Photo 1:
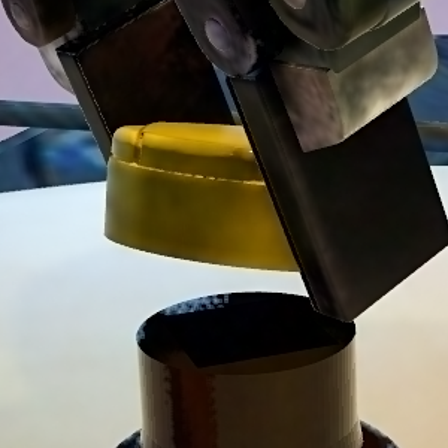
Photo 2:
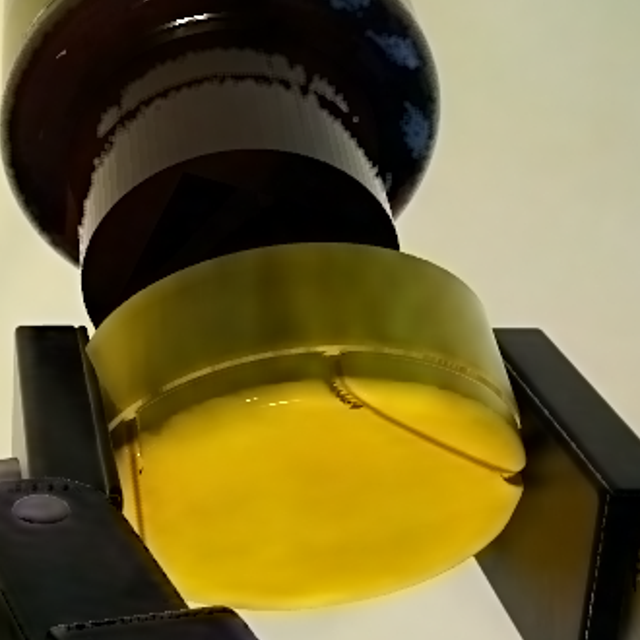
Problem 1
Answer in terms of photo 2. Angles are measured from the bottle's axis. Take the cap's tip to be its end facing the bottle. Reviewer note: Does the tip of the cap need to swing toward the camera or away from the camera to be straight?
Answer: The tip needs to swing 14° away from the camera.
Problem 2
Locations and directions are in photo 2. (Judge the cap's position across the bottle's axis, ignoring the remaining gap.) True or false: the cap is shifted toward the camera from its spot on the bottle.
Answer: False
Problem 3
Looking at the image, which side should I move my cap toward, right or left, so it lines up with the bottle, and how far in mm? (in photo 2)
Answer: Left, 3 mm
